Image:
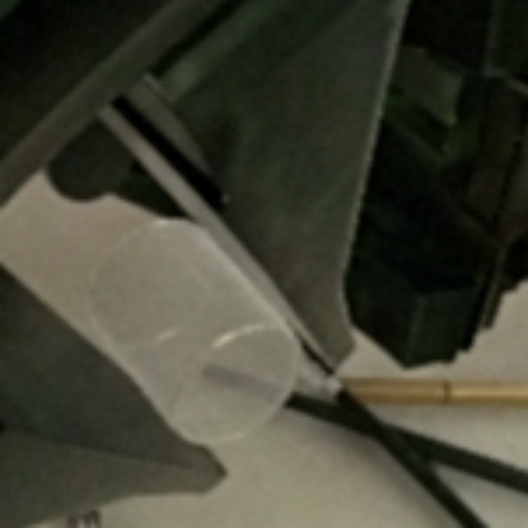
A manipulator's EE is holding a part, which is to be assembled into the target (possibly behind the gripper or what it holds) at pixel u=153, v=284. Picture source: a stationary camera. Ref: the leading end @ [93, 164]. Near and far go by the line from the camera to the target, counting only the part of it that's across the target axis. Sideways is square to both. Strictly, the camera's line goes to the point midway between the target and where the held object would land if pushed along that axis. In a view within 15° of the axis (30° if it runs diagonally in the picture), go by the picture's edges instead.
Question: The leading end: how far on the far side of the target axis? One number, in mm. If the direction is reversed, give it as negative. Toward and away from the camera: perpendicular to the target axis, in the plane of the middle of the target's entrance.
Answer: -7.0
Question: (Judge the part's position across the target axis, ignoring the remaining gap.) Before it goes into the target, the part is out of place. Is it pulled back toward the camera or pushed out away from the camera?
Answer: Pulled back
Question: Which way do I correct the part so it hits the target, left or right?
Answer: left
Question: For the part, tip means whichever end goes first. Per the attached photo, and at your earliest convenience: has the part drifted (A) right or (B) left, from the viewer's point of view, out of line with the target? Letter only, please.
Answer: A
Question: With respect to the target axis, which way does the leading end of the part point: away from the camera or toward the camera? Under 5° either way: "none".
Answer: none
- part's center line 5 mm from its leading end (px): [82, 152]
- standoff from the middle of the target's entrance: 25.5 mm
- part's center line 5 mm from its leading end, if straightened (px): [82, 152]
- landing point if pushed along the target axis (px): [157, 235]
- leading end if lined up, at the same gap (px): [91, 208]
